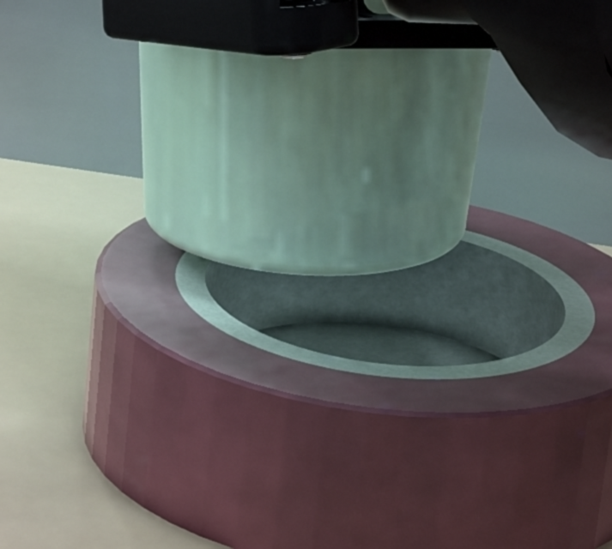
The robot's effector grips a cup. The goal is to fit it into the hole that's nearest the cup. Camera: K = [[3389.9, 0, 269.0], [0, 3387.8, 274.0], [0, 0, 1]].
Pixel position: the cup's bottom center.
[304, 227]
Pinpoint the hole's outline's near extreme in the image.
[379, 363]
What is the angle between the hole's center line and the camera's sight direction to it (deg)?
68 deg
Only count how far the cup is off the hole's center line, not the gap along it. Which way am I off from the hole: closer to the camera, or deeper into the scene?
Deeper into the scene.
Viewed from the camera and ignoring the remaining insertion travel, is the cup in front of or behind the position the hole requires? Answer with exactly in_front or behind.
behind
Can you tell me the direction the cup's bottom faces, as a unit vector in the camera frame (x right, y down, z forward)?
[-0.05, 0.94, 0.32]
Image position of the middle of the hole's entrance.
[385, 291]
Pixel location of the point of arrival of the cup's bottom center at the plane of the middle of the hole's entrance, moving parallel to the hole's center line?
[300, 258]
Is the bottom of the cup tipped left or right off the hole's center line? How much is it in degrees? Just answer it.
right, 3 deg
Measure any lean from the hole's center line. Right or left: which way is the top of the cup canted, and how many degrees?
Left, 3 degrees
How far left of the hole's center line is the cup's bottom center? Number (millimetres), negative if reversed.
18
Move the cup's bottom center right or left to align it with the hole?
right
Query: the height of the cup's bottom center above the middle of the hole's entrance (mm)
7 mm
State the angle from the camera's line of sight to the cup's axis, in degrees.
72 deg
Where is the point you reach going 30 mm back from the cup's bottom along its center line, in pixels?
[312, 86]
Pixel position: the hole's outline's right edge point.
[565, 311]
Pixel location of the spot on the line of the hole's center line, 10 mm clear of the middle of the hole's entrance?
[390, 246]
